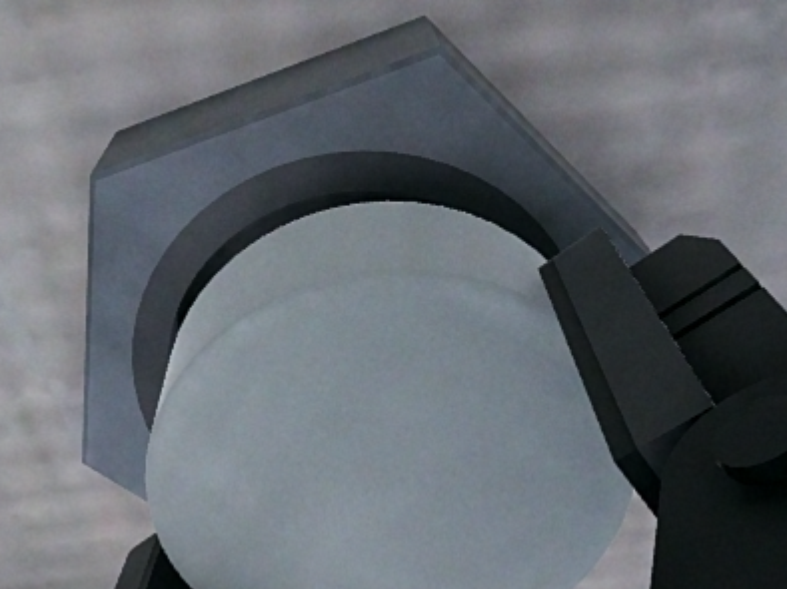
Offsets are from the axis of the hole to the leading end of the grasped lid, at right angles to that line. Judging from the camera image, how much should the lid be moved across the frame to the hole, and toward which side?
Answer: 2.4 mm toward the left
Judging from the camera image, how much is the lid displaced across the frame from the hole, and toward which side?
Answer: 2.4 mm toward the right
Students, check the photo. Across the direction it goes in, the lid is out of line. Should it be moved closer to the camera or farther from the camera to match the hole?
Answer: Farther
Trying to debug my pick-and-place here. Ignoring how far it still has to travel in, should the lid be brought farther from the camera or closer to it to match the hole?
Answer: Farther
